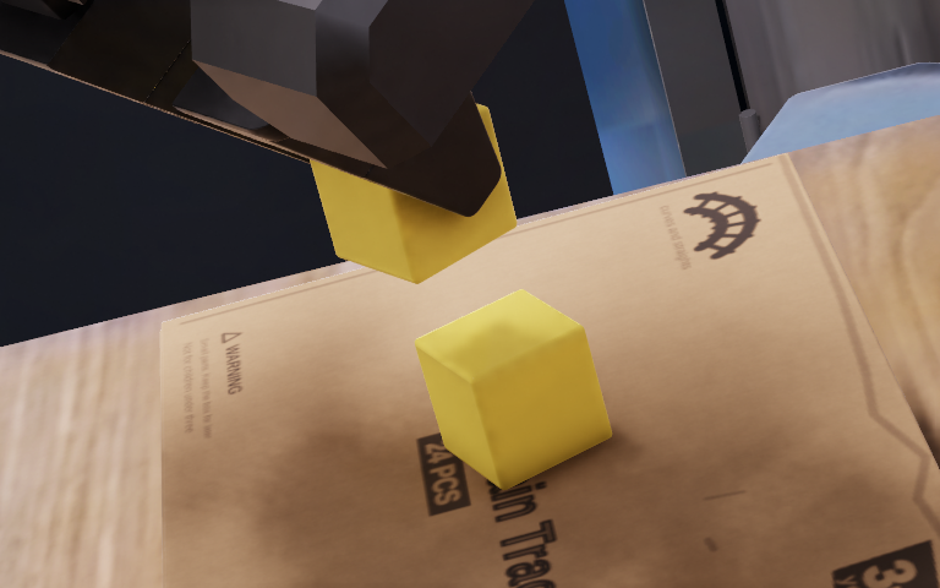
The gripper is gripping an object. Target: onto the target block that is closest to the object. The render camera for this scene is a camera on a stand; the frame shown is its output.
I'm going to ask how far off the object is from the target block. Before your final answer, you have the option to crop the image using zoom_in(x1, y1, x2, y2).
zoom_in(260, 110, 710, 560)
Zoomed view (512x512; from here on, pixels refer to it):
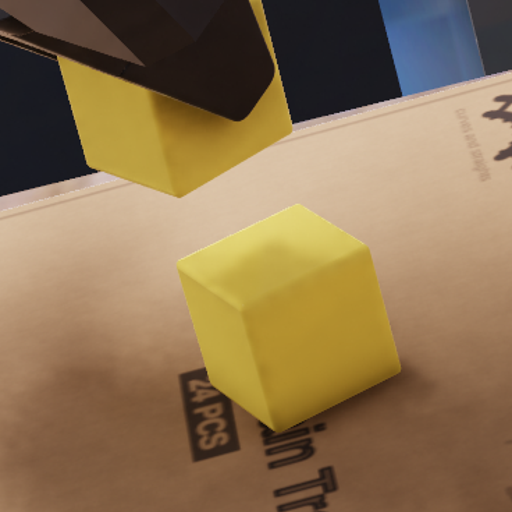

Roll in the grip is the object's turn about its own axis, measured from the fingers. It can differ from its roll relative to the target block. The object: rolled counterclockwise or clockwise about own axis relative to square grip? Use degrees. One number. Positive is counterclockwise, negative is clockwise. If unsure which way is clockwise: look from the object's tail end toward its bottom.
1

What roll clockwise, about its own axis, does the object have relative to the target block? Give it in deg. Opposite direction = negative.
-12

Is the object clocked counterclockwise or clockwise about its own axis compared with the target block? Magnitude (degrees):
12° counterclockwise

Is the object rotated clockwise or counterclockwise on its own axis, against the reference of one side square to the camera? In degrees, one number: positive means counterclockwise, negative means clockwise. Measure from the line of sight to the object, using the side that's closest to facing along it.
33

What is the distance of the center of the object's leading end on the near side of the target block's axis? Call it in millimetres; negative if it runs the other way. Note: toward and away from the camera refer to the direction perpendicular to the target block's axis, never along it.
5

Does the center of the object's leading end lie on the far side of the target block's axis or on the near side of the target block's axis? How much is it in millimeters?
5 mm to the near side
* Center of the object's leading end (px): (190, 151)
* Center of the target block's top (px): (270, 252)
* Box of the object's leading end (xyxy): [86, 103, 296, 201]
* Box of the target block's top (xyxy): [171, 199, 371, 308]
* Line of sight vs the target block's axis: 63°
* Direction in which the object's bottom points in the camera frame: [0.23, 0.87, 0.44]

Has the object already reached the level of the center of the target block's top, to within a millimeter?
No
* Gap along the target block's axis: 24 mm
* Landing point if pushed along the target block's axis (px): (227, 278)
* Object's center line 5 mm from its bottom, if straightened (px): (183, 124)
